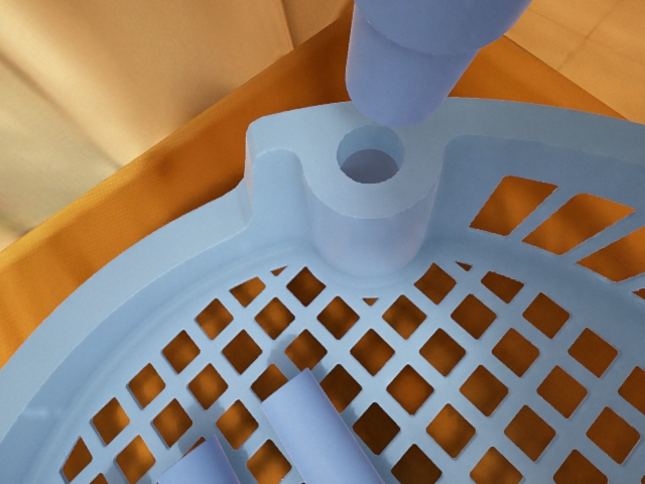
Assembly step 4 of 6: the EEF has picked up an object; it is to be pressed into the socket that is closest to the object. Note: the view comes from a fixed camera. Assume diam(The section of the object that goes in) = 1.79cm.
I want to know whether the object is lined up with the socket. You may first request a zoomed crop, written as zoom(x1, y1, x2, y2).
zoom(270, 0, 590, 320)
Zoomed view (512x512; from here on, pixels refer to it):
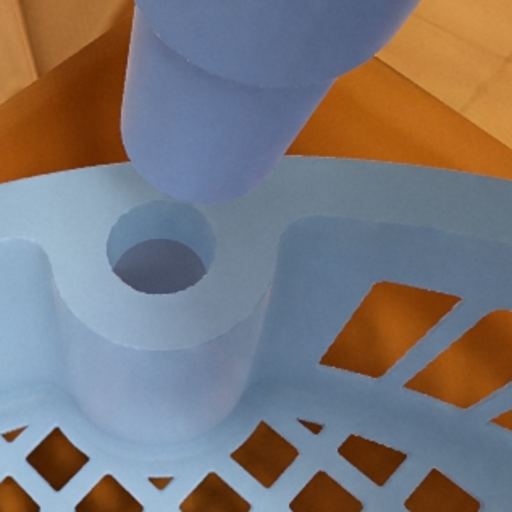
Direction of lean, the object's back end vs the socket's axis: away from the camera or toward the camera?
toward
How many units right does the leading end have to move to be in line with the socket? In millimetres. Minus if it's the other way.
-4
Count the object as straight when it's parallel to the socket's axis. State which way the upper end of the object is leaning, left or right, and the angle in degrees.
Right, 9 degrees
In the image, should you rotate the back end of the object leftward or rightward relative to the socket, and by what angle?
Leftward, 9°
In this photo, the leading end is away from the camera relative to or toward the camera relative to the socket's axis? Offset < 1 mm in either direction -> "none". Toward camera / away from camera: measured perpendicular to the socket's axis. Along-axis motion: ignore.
toward
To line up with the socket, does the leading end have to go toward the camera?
no
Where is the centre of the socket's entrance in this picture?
(160, 245)
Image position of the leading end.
(200, 131)
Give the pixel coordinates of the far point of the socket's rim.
(165, 199)
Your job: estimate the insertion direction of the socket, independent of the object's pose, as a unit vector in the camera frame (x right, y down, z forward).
[0.12, 0.29, 0.95]
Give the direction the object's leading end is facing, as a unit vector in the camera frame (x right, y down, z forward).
[-0.01, 0.12, 0.99]
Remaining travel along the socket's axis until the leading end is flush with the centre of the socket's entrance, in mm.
31 mm
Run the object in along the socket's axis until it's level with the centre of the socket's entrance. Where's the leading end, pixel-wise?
(181, 273)
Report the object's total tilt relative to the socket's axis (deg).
12°
